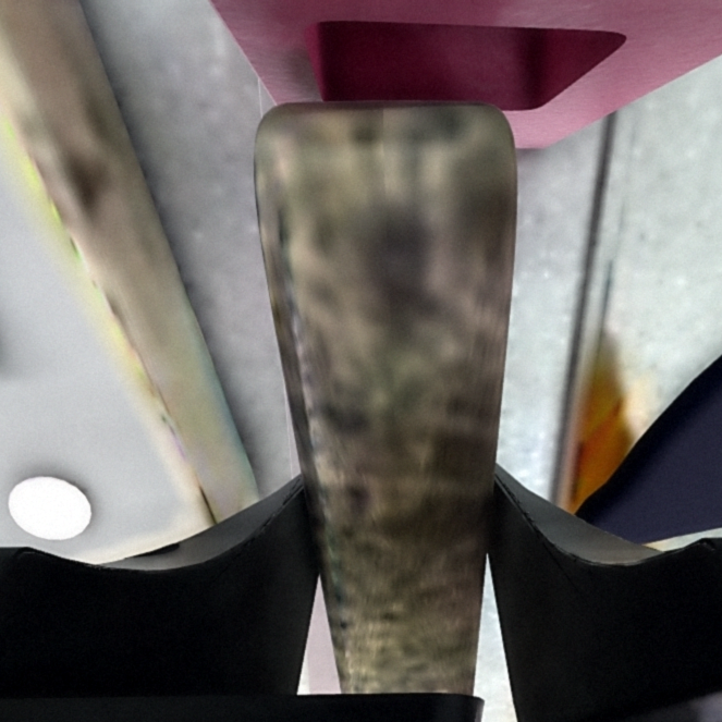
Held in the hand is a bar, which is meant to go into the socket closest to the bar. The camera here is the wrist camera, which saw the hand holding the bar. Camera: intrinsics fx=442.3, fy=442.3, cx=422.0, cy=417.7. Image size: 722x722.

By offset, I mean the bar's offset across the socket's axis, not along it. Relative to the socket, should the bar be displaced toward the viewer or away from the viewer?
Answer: Toward the viewer

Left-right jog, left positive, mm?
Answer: -12.4 mm

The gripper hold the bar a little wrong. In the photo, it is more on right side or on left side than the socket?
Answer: Left side

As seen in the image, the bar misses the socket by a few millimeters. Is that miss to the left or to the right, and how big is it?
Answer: To the left, 12.4 mm

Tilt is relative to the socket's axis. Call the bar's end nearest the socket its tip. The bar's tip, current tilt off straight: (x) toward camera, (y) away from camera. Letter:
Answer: x

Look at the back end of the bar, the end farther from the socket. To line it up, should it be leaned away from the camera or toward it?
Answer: Toward it

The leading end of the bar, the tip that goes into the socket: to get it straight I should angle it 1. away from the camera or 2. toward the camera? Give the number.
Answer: 1
